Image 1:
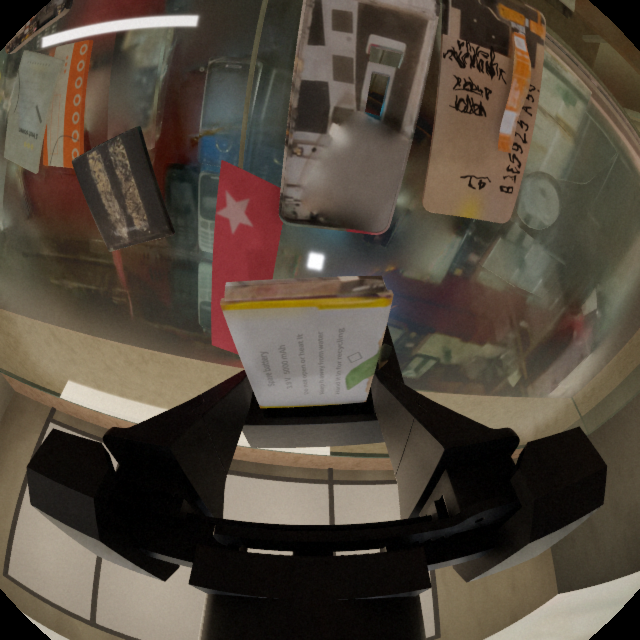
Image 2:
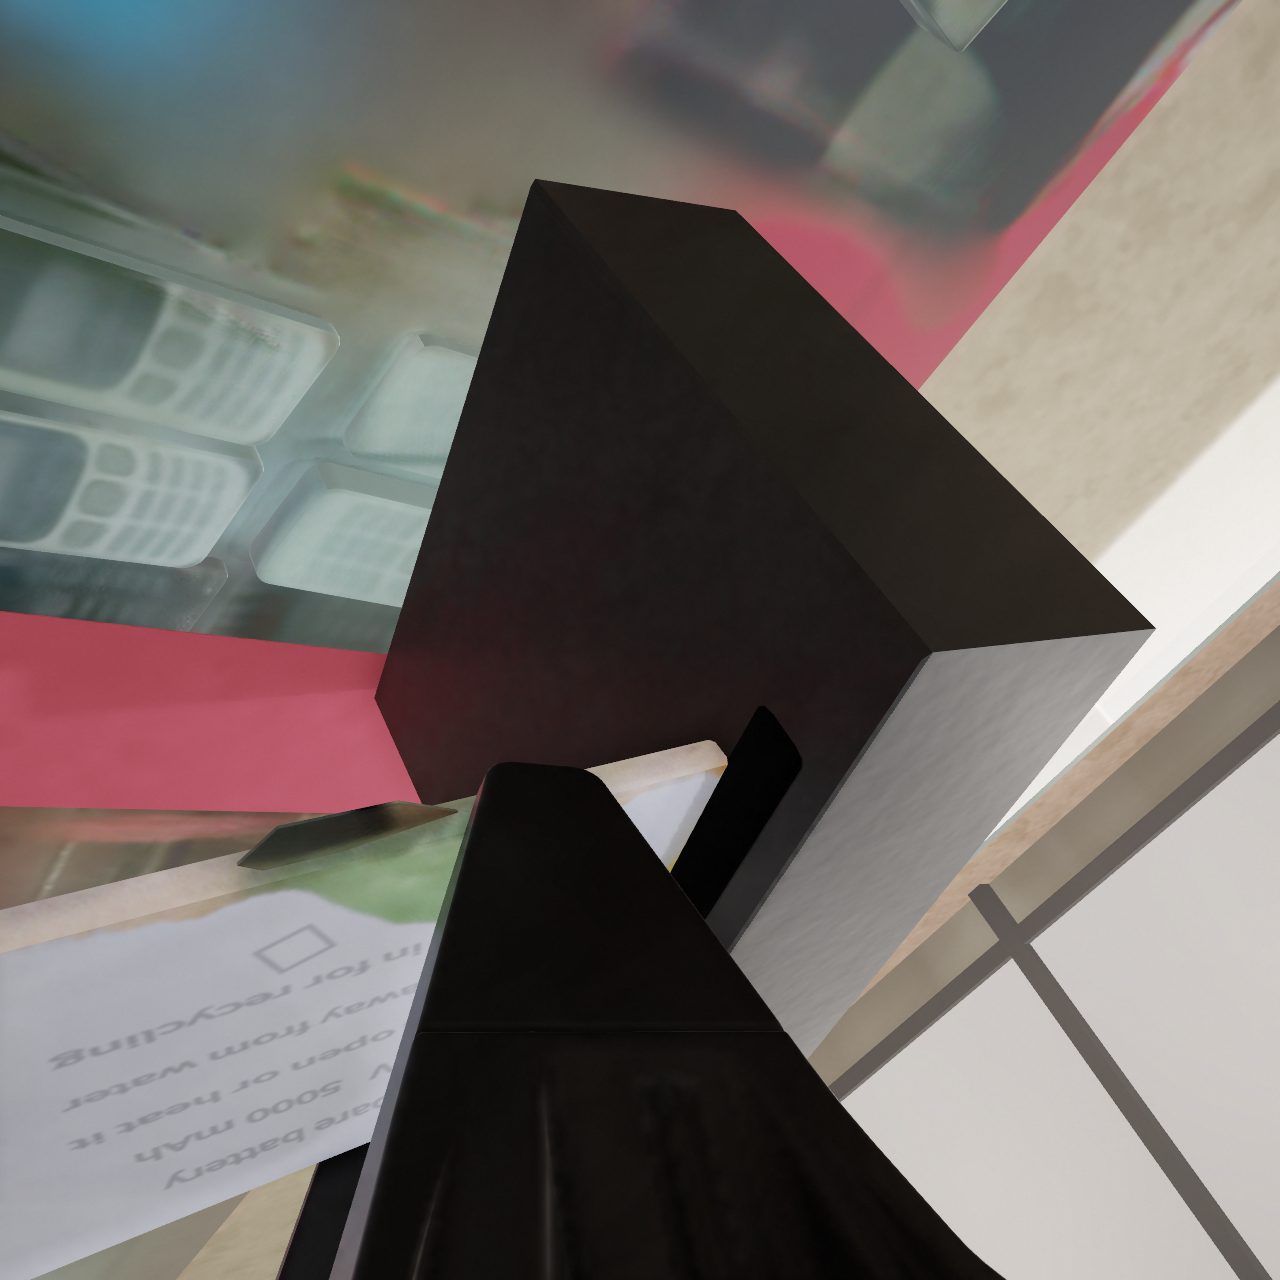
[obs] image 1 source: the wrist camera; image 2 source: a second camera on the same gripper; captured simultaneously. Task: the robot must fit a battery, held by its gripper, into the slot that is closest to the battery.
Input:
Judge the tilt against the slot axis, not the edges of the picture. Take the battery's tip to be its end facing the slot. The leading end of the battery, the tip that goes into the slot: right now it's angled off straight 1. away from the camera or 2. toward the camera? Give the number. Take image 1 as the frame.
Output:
1
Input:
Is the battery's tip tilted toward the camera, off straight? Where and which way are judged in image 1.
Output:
No.
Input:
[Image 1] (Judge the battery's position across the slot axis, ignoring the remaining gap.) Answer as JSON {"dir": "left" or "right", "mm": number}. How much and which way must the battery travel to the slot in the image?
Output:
{"dir": "right", "mm": 4.3}
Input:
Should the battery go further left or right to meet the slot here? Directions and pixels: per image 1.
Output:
right
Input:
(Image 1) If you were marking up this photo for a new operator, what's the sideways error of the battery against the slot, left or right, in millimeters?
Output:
Left, 4.3 mm
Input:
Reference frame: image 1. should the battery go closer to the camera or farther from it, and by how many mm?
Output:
closer to the camera, 3.1 mm
